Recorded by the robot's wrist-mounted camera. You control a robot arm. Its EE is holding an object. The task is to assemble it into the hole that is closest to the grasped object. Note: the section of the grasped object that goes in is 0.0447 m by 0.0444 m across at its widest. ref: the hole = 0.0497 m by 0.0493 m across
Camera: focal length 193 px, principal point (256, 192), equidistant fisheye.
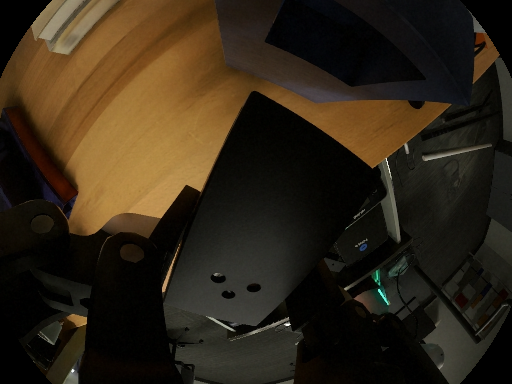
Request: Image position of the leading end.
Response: (304, 127)
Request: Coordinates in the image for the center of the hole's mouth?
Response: (335, 49)
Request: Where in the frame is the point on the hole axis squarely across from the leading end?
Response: (303, 127)
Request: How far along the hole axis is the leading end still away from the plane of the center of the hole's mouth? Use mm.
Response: 34 mm
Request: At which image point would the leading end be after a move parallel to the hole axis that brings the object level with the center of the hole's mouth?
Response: (335, 48)
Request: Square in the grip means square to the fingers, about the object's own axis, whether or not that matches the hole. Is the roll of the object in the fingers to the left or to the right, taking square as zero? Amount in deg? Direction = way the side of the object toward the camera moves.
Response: Right, 1°
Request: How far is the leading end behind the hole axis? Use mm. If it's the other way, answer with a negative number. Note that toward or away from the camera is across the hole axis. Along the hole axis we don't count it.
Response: -1
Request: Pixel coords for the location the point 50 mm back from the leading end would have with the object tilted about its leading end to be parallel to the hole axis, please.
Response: (253, 242)
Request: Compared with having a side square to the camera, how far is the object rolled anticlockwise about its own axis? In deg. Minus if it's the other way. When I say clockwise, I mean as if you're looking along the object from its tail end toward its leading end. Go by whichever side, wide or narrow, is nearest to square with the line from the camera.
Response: -19
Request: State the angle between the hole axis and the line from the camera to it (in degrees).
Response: 61°
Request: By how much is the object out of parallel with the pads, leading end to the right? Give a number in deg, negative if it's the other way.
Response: 0
